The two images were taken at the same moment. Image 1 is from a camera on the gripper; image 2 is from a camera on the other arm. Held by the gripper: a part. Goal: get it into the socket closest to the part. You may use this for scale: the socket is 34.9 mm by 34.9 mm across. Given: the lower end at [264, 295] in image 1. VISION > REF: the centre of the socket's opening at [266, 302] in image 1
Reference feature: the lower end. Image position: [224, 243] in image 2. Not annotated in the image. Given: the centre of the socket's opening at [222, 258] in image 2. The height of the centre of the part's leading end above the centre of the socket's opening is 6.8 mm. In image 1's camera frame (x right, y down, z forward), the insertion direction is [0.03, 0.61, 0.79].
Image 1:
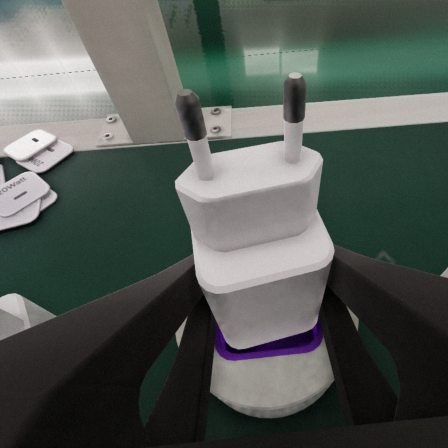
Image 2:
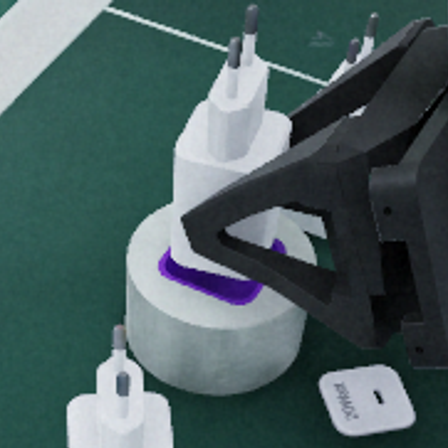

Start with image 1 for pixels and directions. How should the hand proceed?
Twist the part 9° clockwise, as seen from its rear end. Then push it straight in.
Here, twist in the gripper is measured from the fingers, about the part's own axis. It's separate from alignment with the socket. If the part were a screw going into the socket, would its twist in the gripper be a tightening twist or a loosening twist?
It would be a loosening twist of 10 degrees.
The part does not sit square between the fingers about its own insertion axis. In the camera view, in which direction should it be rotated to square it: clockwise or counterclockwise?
Clockwise
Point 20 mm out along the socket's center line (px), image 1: [263, 279]
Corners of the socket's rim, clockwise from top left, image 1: [221, 266], [304, 257], [319, 344], [220, 355]
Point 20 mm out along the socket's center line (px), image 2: [227, 212]
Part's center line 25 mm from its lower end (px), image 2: [229, 184]
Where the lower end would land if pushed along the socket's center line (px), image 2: [222, 258]
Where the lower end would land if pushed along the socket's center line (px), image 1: [265, 302]
